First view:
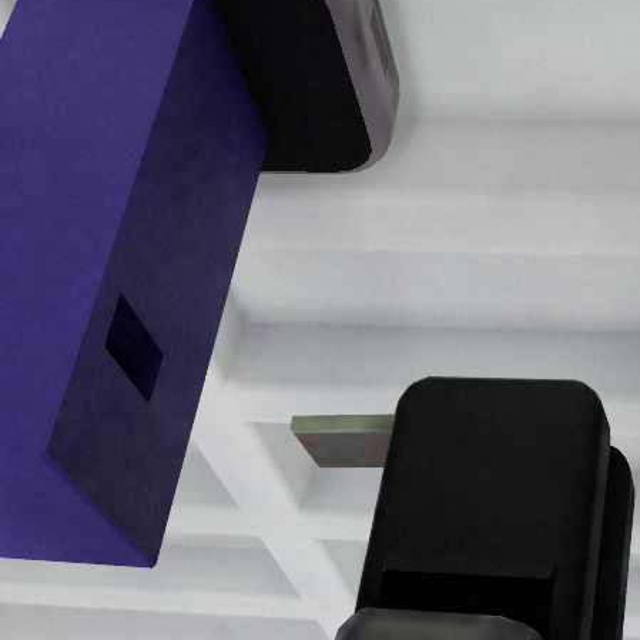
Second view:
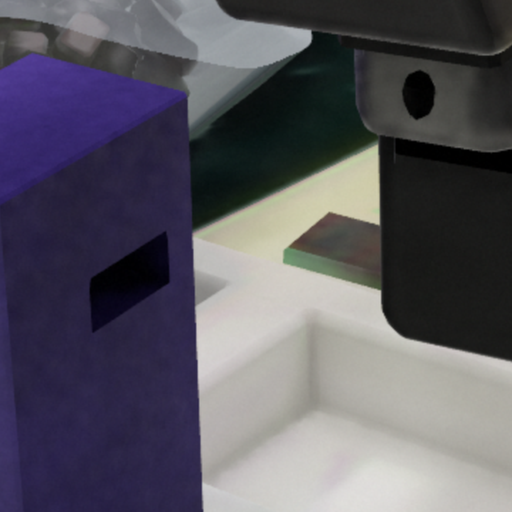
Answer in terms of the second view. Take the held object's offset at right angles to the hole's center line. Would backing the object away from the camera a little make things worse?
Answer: No
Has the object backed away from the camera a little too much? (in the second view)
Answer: No
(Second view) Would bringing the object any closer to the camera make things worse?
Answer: Yes
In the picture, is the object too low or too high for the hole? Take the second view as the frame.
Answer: It's too high in the picture.
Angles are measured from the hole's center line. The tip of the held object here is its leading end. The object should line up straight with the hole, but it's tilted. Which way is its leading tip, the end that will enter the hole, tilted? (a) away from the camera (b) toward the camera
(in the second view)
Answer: b
